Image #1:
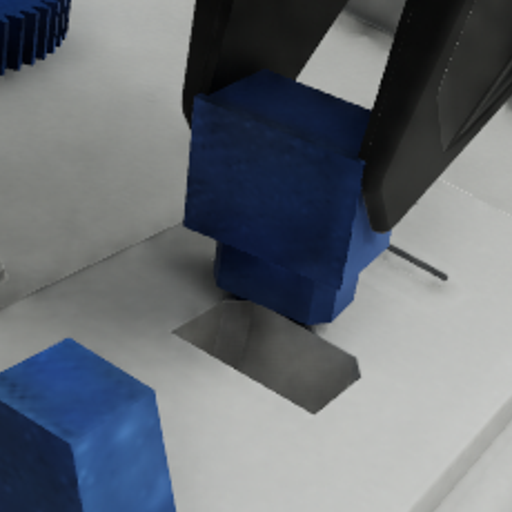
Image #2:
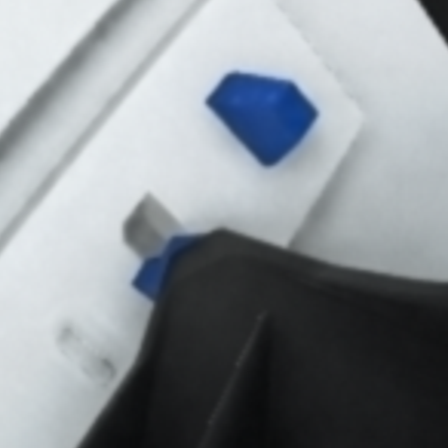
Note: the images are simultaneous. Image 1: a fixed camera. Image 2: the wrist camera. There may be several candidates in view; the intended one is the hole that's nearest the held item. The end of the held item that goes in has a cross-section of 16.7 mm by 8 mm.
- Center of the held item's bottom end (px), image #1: (279, 291)
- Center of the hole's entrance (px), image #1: (274, 349)
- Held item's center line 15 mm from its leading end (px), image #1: (294, 190)
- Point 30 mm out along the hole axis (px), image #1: (326, 132)
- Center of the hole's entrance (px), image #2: (166, 244)
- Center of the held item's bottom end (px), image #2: (168, 291)
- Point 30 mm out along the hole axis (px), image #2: (261, 240)
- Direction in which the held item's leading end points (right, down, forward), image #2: [-0.63, -0.03, 0.78]
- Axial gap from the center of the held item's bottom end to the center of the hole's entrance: 2 mm
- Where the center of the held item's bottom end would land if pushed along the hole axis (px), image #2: (163, 291)
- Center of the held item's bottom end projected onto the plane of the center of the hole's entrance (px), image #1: (277, 301)
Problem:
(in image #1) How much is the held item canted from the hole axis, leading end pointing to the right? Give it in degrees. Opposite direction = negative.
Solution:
4
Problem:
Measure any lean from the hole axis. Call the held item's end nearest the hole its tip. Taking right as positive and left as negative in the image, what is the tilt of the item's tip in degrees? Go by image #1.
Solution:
4°
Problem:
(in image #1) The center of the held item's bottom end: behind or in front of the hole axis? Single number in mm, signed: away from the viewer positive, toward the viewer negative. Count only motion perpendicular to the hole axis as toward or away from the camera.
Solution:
9
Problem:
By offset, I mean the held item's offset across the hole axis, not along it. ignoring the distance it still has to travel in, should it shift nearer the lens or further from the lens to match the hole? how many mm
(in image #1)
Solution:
nearer the lens, 9 mm
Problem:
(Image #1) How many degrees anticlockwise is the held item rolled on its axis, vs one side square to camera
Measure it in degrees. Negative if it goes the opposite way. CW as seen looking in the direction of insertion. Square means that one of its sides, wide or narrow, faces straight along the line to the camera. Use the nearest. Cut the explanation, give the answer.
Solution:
-27
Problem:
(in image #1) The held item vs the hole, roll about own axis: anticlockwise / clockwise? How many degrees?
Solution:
5° anticlockwise
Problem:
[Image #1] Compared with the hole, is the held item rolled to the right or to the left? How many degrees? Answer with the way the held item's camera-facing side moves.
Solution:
5° right
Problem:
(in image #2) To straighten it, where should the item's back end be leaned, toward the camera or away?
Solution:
It should be leaned toward the camera.
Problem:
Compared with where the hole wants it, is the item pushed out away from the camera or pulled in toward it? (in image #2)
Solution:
Pulled in
